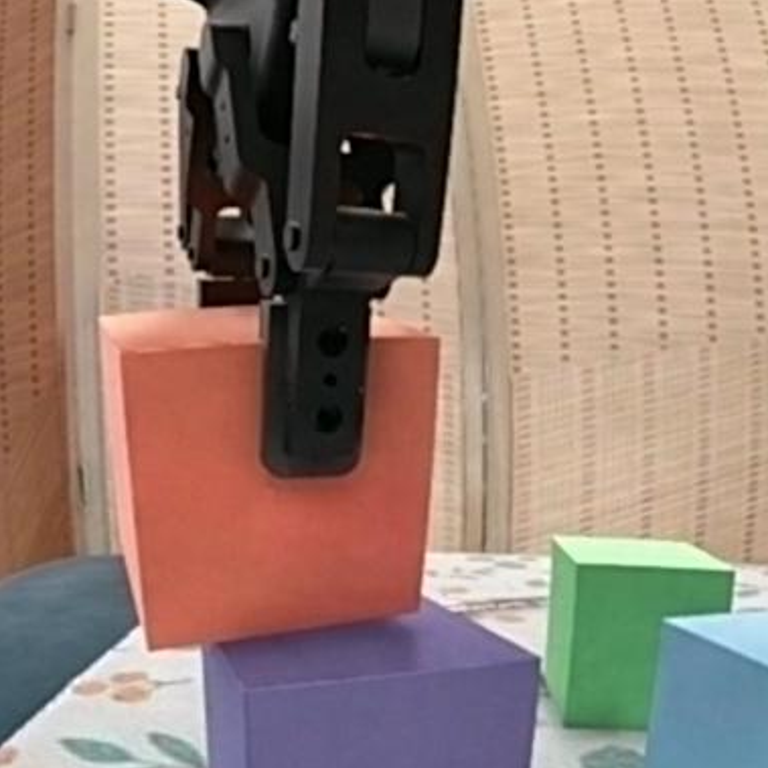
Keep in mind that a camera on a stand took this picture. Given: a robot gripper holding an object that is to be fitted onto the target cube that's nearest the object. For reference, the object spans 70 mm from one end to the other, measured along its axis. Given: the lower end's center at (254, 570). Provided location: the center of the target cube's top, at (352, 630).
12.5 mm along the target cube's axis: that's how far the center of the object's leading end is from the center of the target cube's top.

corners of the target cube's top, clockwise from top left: (197, 610), (422, 592), (544, 656), (241, 689)
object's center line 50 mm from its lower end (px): (250, 397)
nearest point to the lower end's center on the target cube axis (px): (352, 583)
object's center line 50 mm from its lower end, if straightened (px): (247, 392)
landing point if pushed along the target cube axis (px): (256, 613)

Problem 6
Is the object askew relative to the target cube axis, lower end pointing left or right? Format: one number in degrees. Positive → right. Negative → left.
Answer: -2

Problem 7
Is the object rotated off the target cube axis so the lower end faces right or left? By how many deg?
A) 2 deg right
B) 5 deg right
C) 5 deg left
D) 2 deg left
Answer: D

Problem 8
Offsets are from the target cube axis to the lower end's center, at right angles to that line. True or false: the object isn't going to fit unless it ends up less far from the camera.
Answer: True

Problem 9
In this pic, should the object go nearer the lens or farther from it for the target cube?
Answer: Nearer

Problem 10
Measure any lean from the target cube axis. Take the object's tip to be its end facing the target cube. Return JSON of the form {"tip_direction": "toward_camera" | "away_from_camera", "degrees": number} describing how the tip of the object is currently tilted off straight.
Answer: {"tip_direction": "away_from_camera", "degrees": 16}

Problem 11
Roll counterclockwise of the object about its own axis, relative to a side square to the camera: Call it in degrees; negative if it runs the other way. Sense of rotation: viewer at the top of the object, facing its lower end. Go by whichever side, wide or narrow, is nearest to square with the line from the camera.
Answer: 14
